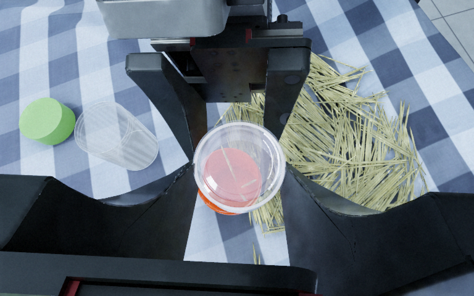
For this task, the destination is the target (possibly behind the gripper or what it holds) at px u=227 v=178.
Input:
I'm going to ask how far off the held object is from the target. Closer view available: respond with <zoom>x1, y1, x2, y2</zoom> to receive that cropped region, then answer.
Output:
<zoom>140, 100, 290, 250</zoom>
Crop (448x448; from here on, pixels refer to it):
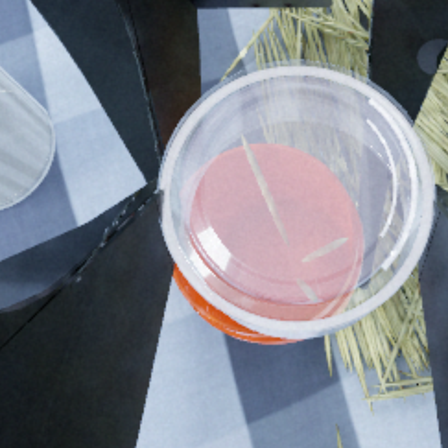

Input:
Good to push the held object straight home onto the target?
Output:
Not yet. Swing the held object's top 5 degrees left, pivoting on its lower end. Shift the held object 9.4 mm left. Then push it straight on.

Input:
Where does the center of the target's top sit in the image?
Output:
(260, 234)

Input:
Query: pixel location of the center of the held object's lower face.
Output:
(296, 223)

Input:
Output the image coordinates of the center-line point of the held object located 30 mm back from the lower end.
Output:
(296, 188)

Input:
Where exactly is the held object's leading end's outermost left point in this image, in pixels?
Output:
(184, 223)

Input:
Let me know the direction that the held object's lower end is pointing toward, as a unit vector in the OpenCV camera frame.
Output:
[0.01, 0.30, 0.95]

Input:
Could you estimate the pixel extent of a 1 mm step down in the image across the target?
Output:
4.3

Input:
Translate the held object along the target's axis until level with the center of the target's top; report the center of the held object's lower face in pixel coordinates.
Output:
(301, 234)
